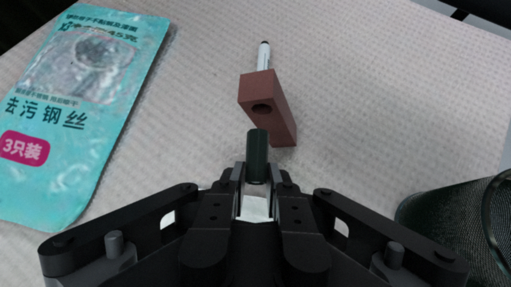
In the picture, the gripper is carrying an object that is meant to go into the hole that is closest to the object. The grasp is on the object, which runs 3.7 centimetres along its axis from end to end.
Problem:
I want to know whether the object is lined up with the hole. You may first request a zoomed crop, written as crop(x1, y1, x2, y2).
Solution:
crop(160, 80, 300, 220)
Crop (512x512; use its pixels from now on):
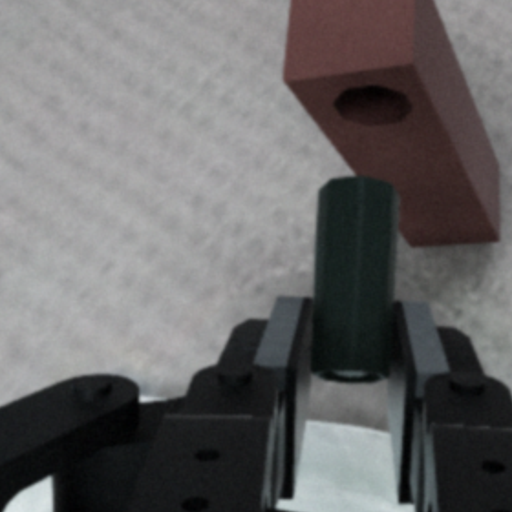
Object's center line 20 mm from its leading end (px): (354, 289)
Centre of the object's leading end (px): (359, 192)
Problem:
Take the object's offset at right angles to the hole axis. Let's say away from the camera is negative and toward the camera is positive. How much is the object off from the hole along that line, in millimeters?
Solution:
+6.5 mm
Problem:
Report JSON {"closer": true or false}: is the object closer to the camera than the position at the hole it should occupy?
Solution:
{"closer": true}
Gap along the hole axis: 23.3 mm
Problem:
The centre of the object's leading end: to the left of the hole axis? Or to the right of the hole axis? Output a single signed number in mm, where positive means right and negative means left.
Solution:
-1.8
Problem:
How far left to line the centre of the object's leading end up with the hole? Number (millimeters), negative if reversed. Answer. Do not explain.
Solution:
-1.8
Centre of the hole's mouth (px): (373, 106)
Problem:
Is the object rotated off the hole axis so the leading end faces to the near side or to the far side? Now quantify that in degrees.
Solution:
0 deg
